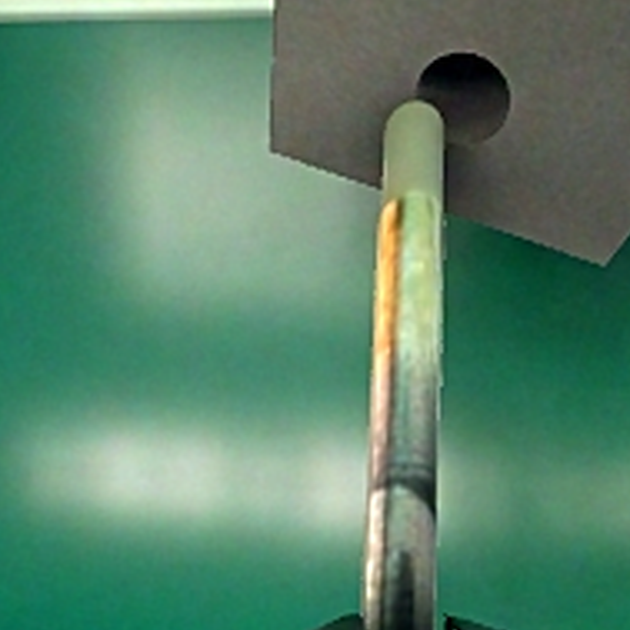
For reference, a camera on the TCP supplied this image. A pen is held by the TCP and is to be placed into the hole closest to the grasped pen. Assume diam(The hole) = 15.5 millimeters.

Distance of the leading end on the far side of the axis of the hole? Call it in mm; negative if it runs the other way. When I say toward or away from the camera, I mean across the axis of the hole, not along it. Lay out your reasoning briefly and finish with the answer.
Leading end at (414,123), hole at (461,101)
Gap along the axis ≈ 2.4 mm
Pushed straight in, it lands at (418,111)
Its miss has a component of 23.2 px farther from the camera
Scale that way ≈ 5.68 px/mm
Offset = 23.2 / 5.68 = 4.1 mm
=> 4.1

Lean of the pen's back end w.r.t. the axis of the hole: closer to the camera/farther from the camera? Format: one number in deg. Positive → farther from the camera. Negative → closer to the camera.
0

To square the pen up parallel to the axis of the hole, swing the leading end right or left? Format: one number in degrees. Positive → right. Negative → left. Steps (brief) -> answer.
Leading end at (414,123)
50 mm back along its center line: (404,407)
If it were straight, that would be at (335,393)
The difference has a component of 70.8 px right
At about 6.48 px/mm, that's 70.8 / 6.48 = 10.9 mm
Its back end leans asin(10.9 / 50) = 13° that way, so its leading end points left
=> 13

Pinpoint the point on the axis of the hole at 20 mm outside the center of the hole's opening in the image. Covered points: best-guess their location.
(431,207)
